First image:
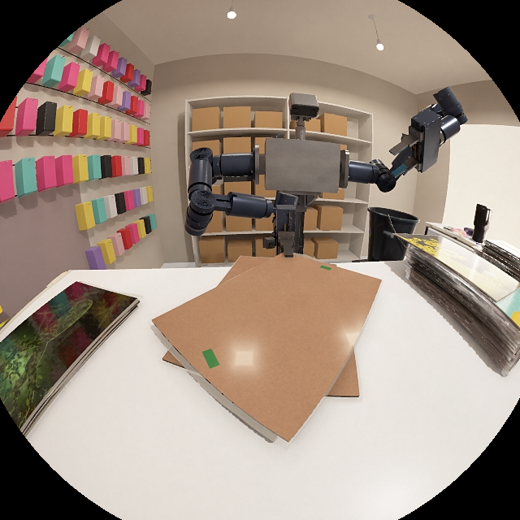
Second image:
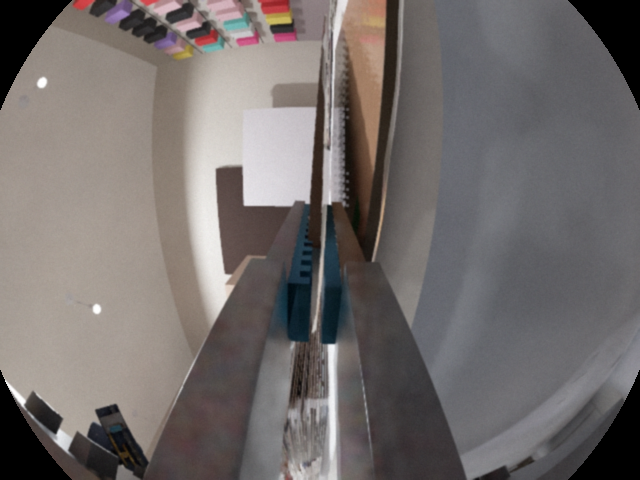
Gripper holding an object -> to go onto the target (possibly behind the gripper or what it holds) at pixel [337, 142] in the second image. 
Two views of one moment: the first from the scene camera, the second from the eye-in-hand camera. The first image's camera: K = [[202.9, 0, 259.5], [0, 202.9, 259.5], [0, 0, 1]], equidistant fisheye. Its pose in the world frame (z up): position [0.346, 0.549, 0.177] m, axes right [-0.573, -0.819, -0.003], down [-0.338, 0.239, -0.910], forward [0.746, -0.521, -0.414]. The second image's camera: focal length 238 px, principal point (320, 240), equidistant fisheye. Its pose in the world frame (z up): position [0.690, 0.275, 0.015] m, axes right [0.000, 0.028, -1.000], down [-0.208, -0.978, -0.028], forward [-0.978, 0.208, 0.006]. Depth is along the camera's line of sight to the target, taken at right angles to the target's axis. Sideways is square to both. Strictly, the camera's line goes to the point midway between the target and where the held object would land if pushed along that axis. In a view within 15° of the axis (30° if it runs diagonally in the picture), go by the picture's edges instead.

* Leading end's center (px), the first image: (288, 301)
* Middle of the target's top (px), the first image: (277, 299)
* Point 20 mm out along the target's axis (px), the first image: (278, 288)
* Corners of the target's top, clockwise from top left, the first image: (241, 255), (336, 264), (360, 396), (161, 358)
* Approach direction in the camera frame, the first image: [0.00, 0.91, 0.41]
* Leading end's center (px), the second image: (323, 156)
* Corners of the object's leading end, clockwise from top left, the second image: (328, 12), (325, 308), (316, 342), (322, 139)
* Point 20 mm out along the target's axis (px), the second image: (313, 141)
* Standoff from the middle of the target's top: 11.7 mm
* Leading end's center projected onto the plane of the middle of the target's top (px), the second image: (335, 156)
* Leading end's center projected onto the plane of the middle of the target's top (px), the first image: (288, 308)
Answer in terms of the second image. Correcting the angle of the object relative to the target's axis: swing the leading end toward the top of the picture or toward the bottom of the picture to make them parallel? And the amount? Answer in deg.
1 deg up
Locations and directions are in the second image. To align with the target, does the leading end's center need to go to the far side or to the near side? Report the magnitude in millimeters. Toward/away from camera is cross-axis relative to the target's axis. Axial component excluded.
Hard to tell from this view: somewhere between 32.0 mm to the near side and 21.0 mm to the near side. I'd look again from closer, or from another side.
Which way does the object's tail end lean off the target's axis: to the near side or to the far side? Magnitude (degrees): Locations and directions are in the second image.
1 deg to the near side
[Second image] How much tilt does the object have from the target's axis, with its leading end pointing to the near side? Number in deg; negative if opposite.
-1
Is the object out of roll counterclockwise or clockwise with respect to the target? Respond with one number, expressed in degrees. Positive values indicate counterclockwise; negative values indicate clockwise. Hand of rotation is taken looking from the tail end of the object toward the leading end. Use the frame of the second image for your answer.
-27
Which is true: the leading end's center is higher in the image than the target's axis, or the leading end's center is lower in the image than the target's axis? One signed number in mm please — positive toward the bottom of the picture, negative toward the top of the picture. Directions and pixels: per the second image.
12.7
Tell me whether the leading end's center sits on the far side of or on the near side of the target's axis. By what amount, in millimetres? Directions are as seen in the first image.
Can't tell exactly from this view: somewhere between 27.0 mm to the near side and 16.0 mm to the near side. A closer look or another angle would help.
